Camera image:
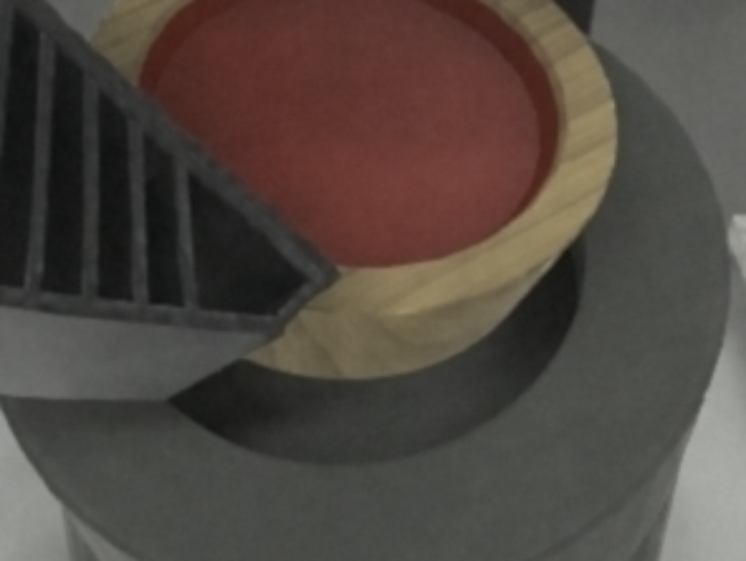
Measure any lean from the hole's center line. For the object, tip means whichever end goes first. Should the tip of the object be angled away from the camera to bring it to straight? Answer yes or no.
yes
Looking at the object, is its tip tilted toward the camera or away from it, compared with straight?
toward
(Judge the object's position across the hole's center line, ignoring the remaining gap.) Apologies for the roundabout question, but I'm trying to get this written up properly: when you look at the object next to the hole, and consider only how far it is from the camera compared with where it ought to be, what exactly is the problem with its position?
It's too close to the camera
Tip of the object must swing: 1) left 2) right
2
